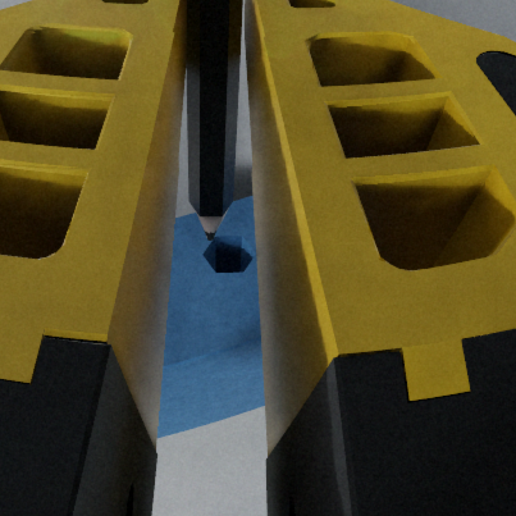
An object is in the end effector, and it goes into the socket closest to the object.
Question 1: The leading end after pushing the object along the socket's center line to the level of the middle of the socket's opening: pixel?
(210, 263)
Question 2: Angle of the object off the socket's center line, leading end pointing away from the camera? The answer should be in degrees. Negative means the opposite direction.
0.2
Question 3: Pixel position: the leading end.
(210, 238)
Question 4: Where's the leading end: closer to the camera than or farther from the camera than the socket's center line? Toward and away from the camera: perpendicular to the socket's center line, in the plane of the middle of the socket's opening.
Closer
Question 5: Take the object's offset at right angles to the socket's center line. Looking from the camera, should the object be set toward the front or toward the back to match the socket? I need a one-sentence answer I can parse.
It should be set toward the back.
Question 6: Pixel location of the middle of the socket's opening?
(229, 254)
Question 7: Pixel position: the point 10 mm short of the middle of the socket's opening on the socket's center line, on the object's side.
(230, 229)
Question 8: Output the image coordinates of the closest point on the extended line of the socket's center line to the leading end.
(230, 228)
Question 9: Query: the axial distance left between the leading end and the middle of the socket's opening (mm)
10.2
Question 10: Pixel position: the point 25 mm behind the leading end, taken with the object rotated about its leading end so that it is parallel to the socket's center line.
(210, 161)
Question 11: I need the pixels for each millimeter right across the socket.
5.3
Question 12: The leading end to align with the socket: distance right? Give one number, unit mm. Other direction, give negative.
3.6
